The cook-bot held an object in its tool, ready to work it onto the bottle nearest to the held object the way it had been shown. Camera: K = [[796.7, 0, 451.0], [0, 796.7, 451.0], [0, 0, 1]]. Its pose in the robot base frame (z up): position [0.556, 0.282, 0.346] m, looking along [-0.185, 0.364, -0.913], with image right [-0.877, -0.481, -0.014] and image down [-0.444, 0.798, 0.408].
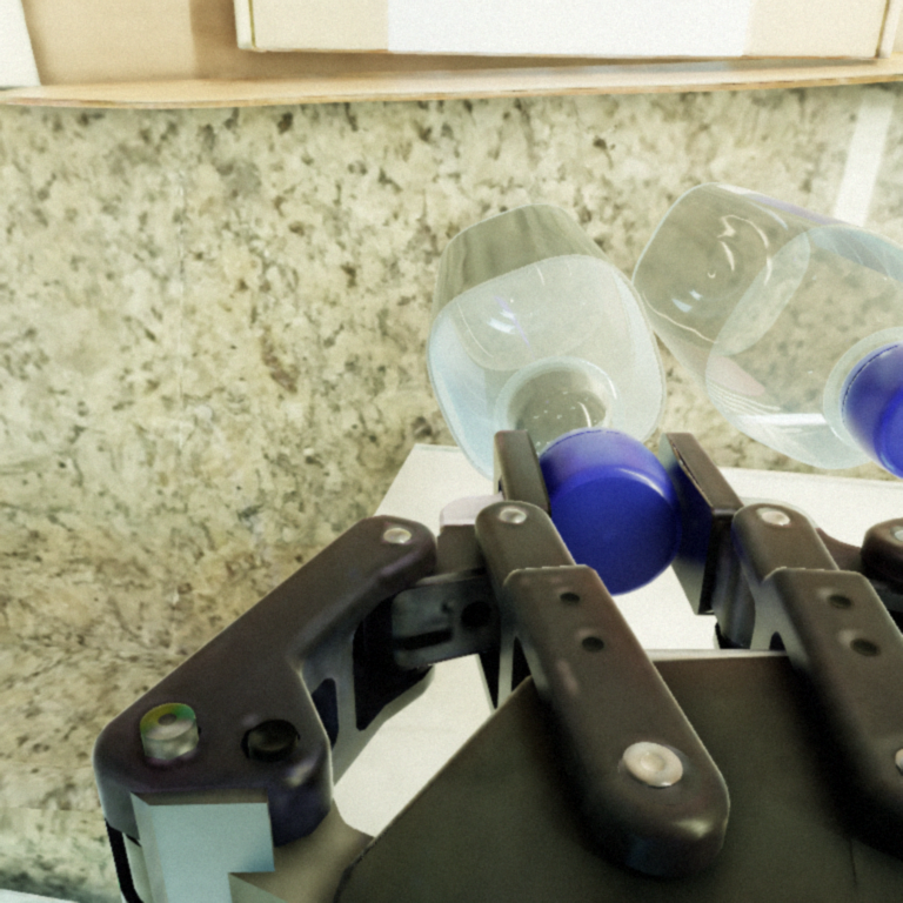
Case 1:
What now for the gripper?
Move the object 2 mm to the left and 2 mm nearer to the camera. Then slide it straight on.
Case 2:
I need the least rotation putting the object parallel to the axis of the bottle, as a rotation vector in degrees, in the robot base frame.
[0, 0, 0]
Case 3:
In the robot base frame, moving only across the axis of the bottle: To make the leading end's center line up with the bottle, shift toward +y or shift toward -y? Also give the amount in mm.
0 mm
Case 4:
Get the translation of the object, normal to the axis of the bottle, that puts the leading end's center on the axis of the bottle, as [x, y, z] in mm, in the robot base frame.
[3.3, 0.2, 0.0]
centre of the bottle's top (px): (567, 448)
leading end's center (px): (591, 486)
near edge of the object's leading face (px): (573, 427)
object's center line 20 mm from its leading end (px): (607, 533)
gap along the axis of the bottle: 17 mm
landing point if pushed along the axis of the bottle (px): (580, 454)
